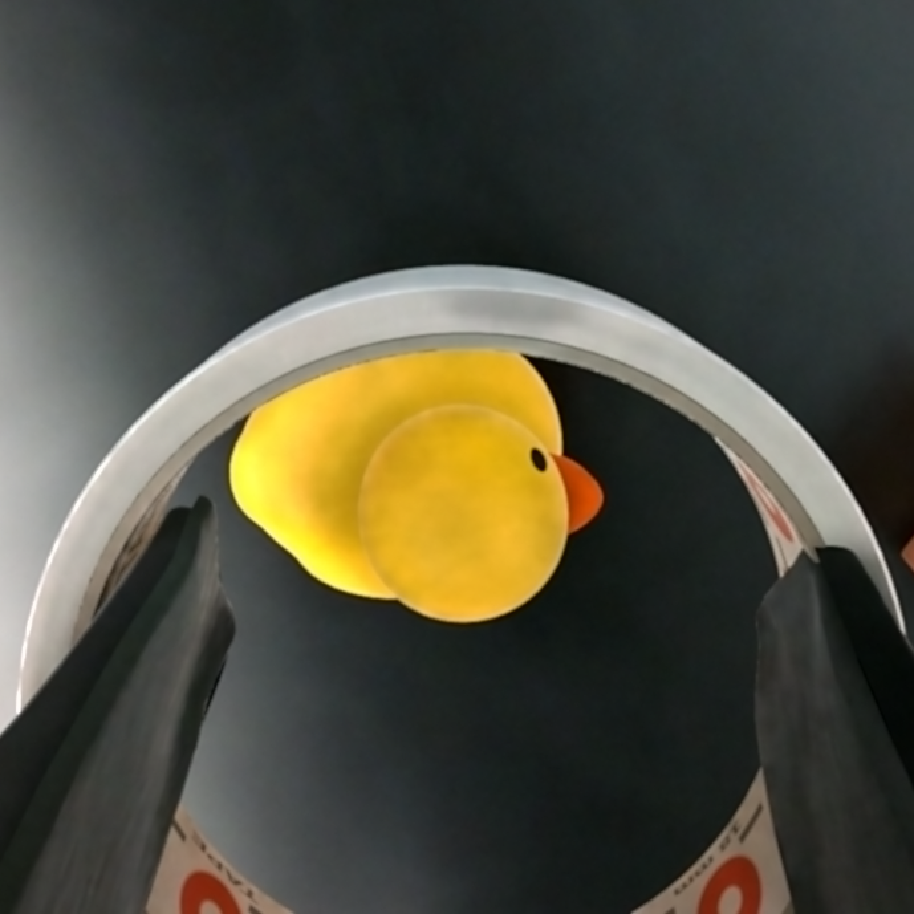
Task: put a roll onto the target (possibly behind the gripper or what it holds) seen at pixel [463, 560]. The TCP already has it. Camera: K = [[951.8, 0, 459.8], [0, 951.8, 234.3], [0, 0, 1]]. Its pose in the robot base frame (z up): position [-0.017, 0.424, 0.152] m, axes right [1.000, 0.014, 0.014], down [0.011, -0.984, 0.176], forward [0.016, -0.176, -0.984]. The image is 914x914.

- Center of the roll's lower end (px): (464, 644)
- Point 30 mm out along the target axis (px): (468, 727)
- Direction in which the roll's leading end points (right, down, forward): [-0.02, -0.07, 1.00]
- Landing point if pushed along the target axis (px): (463, 612)
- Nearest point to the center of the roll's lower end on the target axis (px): (464, 589)

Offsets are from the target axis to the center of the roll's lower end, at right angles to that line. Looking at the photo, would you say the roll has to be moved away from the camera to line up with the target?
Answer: No

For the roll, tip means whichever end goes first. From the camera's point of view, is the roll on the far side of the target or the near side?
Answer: The far side

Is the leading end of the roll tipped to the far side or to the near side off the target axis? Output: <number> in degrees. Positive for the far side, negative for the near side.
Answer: 6

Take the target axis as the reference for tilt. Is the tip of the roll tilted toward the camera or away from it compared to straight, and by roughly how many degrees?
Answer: Away from the camera, 6°

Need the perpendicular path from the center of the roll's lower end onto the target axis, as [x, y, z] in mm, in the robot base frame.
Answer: [-0.2, 7.0, 0.0]

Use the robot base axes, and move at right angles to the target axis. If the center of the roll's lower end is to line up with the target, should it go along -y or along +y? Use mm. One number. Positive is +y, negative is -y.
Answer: 7.0

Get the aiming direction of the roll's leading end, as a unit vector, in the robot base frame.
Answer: [0.00, -0.11, -0.99]
